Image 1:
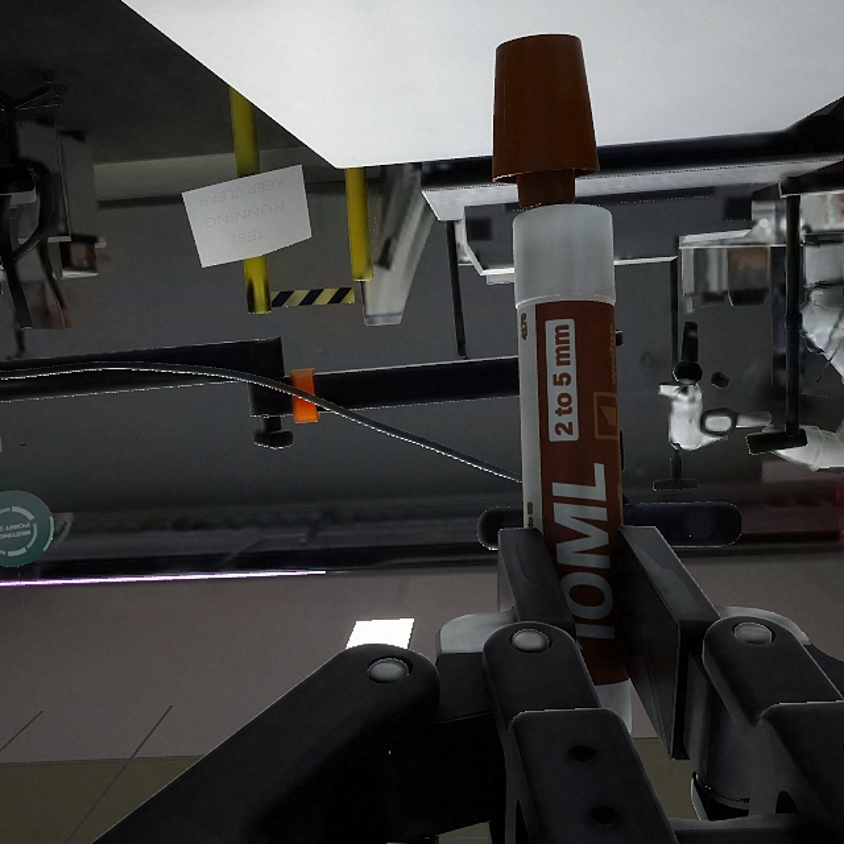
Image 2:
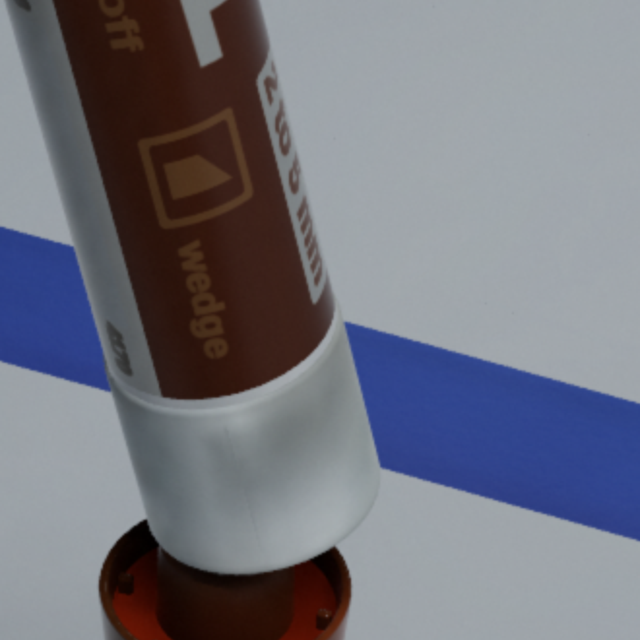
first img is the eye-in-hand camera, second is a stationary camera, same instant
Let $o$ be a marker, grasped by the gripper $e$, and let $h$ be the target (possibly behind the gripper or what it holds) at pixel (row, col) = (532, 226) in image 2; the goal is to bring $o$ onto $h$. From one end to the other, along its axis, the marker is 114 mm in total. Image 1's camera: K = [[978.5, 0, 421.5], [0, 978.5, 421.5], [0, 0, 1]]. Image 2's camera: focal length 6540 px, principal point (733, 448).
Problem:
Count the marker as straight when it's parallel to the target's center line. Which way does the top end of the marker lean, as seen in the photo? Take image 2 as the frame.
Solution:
Left
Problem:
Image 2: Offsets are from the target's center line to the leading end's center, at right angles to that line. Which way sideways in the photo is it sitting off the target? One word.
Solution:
right
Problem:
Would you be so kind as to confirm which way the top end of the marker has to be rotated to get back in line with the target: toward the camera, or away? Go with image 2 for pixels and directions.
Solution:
Toward
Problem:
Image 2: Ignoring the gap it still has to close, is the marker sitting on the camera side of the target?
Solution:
No
